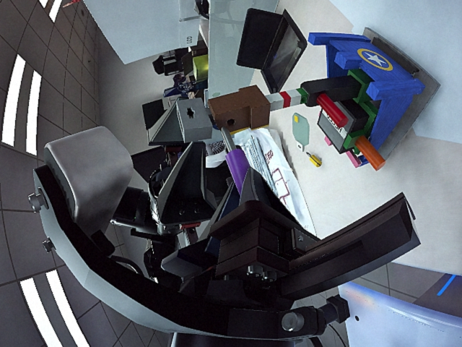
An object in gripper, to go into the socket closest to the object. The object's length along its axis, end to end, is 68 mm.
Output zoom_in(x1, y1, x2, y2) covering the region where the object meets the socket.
zoom_in(190, 80, 290, 180)
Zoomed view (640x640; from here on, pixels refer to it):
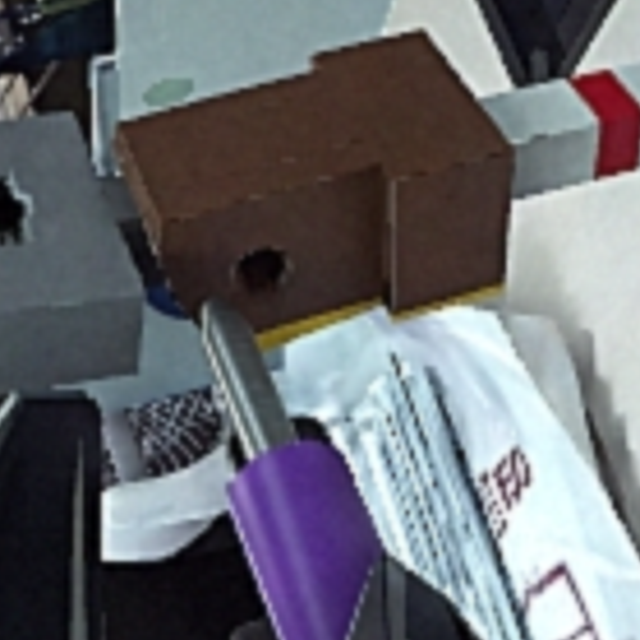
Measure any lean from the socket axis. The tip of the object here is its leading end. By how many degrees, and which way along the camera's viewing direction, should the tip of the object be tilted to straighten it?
4° away from the camera
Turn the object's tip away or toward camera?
away
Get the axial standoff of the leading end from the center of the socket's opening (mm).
4.2 mm
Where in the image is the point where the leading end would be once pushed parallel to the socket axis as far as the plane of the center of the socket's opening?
[204, 285]
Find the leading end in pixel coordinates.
[213, 305]
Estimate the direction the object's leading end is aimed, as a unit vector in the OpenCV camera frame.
[-0.32, -0.83, 0.46]
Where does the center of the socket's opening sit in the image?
[261, 272]
